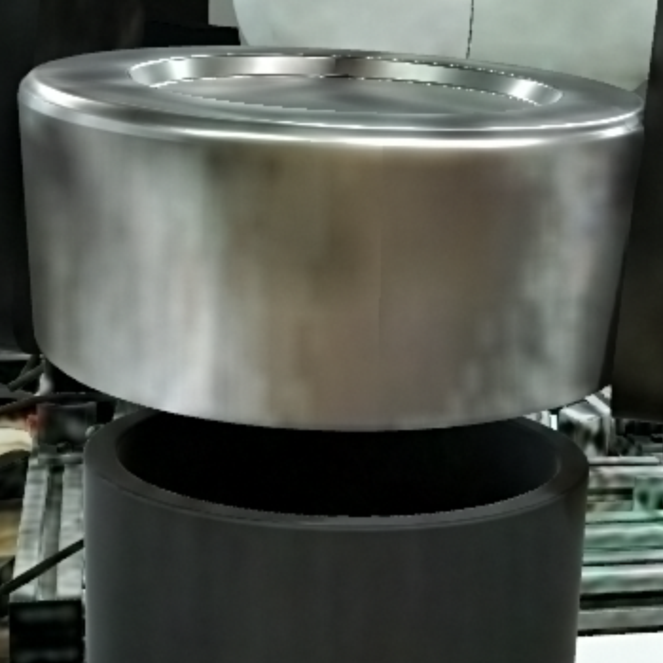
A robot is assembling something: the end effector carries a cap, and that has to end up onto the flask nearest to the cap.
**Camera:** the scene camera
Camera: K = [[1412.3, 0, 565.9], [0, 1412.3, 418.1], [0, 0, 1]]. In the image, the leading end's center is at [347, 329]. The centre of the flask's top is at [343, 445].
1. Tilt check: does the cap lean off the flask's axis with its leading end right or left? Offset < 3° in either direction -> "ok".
ok
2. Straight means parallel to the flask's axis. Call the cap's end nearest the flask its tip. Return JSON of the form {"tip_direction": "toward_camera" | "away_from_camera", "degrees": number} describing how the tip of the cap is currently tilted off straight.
{"tip_direction": "away_from_camera", "degrees": 6}
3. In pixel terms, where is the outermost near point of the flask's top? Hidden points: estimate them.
[340, 527]
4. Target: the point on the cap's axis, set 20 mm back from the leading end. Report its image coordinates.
[350, 118]
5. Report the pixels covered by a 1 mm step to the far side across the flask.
2.8
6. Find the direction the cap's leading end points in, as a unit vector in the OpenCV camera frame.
[-0.07, 0.94, 0.34]
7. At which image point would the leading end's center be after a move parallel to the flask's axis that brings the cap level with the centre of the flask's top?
[343, 444]
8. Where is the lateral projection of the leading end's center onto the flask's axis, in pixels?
[347, 330]
